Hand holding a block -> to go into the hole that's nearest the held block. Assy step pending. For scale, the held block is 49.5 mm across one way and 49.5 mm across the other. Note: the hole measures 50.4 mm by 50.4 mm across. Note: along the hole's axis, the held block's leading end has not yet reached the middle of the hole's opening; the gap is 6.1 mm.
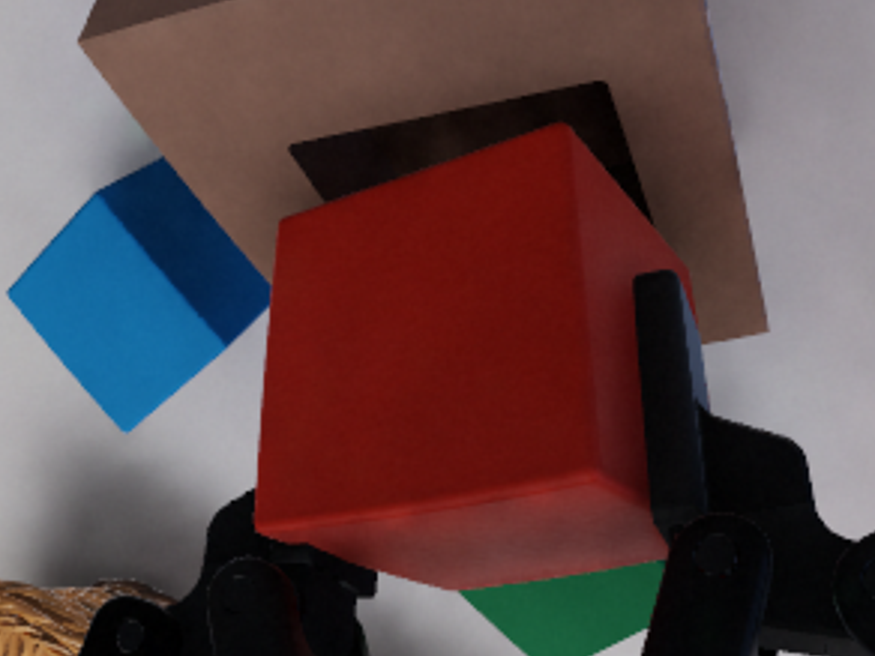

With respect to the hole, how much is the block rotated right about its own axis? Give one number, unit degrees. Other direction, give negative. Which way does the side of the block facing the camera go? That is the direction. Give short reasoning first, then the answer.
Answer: Across its leading end, its midline runs from [367, 282] to [635, 200]
Matched to the hole, that would run from [352, 269] to [644, 215]
So it's rolled about 11° left
=> -11

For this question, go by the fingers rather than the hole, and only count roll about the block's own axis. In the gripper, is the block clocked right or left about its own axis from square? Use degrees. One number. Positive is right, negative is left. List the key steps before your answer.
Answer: Across its leading end, its midline runs from [367, 282] to [635, 200]
Square in the fingers, that would run from [353, 271] to [644, 214]
So it's rolled about 10° left
=> -10

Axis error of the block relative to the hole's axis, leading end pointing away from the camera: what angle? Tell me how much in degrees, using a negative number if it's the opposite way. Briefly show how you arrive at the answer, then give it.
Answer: Leading end at [493, 245]
30 mm back along its center line: [500, 421]
If it were straight, that would be at [491, 413]
The difference has a component of 7.9 px away from the camera
At about 2.95 px/mm, that's 7.9 / 2.95 = 2.7 mm
Its back end leans asin(2.7 / 30) = 5° that way, so its leading end points towards the camera
=> -5

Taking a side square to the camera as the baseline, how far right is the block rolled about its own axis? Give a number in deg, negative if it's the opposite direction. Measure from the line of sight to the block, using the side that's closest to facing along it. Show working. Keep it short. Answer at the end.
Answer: Across its leading end, its midline runs from [367, 282] to [635, 200]
Square to the camera, that would run from [340, 248] to [646, 238]
So it's rolled about 28° left
=> -28

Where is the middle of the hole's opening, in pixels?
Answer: [490, 214]

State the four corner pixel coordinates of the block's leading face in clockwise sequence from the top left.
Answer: [274, 215], [564, 114], [690, 266], [443, 335]

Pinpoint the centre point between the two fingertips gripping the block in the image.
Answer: [498, 318]

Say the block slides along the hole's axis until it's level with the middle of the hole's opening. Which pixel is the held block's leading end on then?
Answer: [493, 214]
